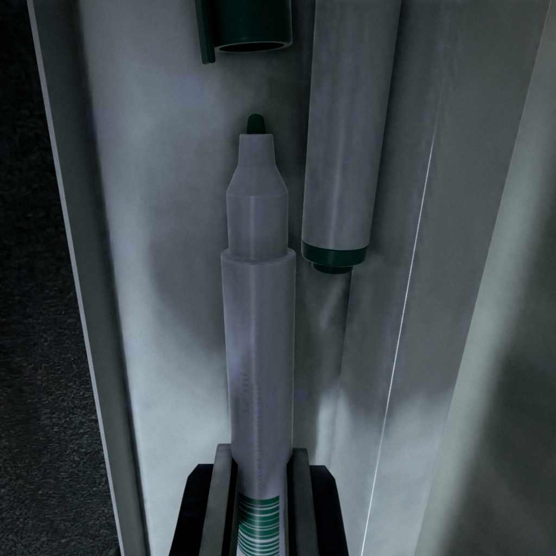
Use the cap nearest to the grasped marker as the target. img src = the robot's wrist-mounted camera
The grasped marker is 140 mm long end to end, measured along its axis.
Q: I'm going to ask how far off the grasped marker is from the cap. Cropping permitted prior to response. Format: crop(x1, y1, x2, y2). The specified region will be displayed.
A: crop(70, 0, 380, 310)
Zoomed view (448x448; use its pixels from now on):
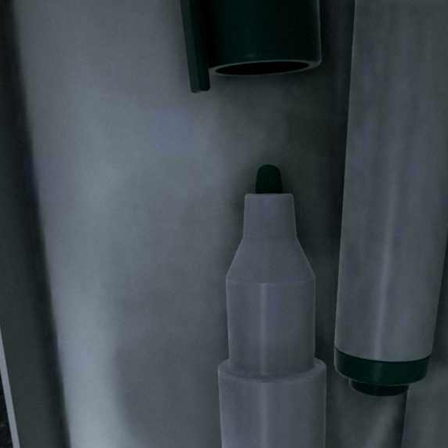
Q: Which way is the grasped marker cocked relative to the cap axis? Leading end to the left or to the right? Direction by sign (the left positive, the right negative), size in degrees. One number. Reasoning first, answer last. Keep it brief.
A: Leading end at (268, 164)
30 mm back along its center line: (272, 364)
If it were straight, that would be at (283, 359)
The difference has a component of 11.8 px to the left
At about 6.11 px/mm, that's 11.8 / 6.11 = 1.9 mm
Its rear end leans asin(1.9 / 30) = 4° that way, so its leading end points to the right
Final answer: -4
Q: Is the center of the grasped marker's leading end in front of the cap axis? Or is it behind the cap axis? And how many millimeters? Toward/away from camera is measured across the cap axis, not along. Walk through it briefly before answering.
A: Leading end at (268, 164), cap at (262, 68)
Gap along the axis ≈ 13.0 mm
Pushed straight in, it lands at (260, 61)
Its miss has a component of 7.3 px toward the viewer
Scale that way ≈ 0.95 px/mm
Offset = 7.3 / 0.95 = 7.7 mm
Final answer: 7.7 mm in front
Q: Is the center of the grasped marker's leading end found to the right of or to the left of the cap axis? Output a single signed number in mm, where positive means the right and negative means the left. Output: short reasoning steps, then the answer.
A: Leading end at (268, 164), cap at (262, 68)
Gap along the axis ≈ 13.0 mm
Pushed straight in, it lands at (260, 61)
Its miss has a component of 1.4 px to the left
Scale that way ≈ 7.05 px/mm
Offset = 1.4 / 7.05 = 0.2 mm
Final answer: -0.2
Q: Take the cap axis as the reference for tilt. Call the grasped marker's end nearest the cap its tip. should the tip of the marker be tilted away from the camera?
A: no
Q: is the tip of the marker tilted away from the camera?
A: yes
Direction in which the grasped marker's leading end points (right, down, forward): [0.00, -0.95, -0.32]
